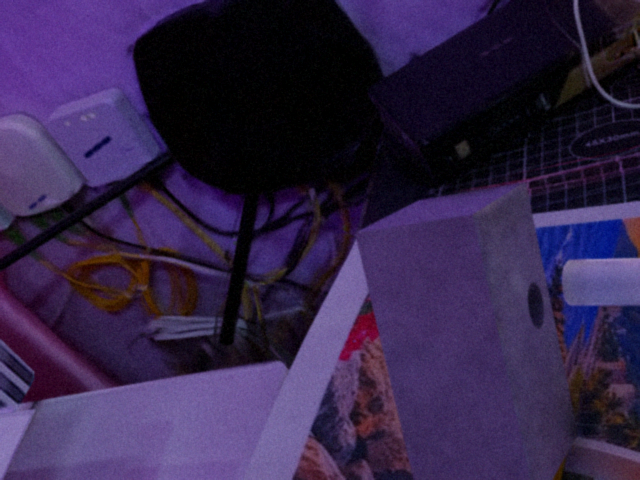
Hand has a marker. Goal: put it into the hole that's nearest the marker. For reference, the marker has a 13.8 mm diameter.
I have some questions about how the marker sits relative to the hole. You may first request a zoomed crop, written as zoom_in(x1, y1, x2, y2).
zoom_in(450, 200, 630, 380)
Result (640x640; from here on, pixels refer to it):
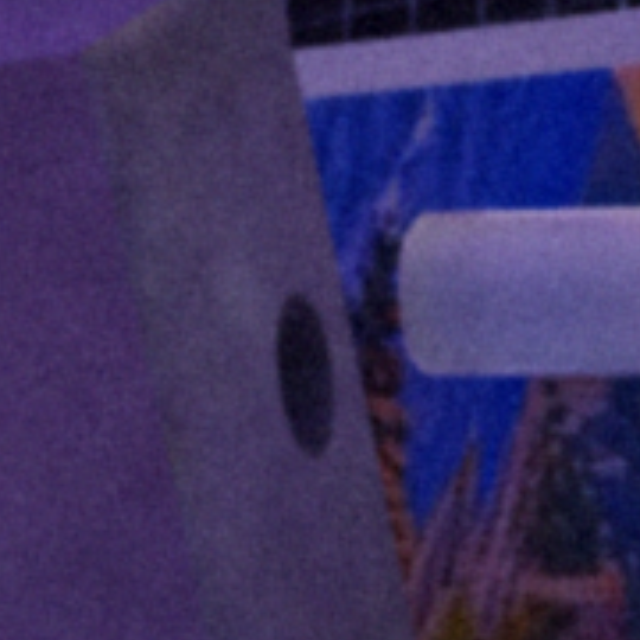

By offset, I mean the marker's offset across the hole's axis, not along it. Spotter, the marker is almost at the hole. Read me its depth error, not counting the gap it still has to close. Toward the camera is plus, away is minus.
+6.6 mm

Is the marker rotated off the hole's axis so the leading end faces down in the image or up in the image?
Up

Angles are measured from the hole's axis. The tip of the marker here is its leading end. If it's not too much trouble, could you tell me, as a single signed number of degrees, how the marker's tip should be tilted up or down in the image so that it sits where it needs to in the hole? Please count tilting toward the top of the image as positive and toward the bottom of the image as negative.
-5°

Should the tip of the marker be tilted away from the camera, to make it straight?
Yes

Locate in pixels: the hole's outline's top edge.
x=295, y=291

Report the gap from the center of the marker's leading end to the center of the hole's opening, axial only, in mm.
12.2 mm

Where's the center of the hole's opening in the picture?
x=306, y=374

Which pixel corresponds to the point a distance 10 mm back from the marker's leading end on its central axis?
x=532, y=291

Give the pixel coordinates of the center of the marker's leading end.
x=411, y=293

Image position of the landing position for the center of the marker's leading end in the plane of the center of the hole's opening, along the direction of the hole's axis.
x=273, y=308
